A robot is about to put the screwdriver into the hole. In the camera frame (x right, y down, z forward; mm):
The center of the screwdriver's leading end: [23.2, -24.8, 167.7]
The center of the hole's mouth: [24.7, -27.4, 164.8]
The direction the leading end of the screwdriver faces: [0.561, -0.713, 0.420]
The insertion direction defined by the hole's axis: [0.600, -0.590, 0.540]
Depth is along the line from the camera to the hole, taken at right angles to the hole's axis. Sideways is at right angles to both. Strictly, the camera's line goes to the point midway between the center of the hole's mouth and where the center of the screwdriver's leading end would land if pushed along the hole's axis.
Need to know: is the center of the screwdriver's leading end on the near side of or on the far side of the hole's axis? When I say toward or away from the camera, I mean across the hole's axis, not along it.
Far side

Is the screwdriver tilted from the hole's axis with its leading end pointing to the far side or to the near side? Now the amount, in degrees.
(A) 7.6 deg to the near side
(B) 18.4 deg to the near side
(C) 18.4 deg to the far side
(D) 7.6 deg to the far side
A

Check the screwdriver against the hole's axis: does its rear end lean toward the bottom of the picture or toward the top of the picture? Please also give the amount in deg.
Down, 6.7 deg

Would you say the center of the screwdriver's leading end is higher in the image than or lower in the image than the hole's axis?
Lower
